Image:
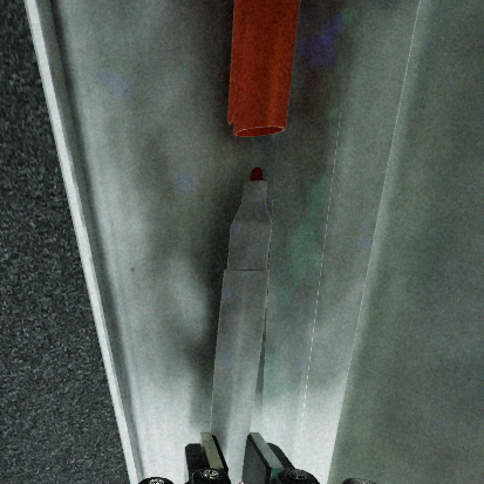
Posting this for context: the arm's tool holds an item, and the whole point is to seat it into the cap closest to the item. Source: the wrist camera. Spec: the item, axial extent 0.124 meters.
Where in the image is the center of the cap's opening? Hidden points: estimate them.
x=259, y=131

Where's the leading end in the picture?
x=257, y=167

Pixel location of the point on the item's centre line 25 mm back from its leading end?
x=248, y=254

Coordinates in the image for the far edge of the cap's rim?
x=259, y=135

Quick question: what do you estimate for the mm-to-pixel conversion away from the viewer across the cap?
0.6

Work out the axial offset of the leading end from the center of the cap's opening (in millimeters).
9.3 mm

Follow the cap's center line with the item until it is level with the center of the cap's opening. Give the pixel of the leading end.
x=260, y=130

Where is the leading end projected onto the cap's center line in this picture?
x=255, y=168

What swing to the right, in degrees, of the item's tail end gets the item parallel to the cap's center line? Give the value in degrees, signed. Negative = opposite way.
+1

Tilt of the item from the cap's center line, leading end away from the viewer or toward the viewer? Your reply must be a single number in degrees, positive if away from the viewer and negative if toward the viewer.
+6

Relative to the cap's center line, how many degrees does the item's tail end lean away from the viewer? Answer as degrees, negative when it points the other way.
-6
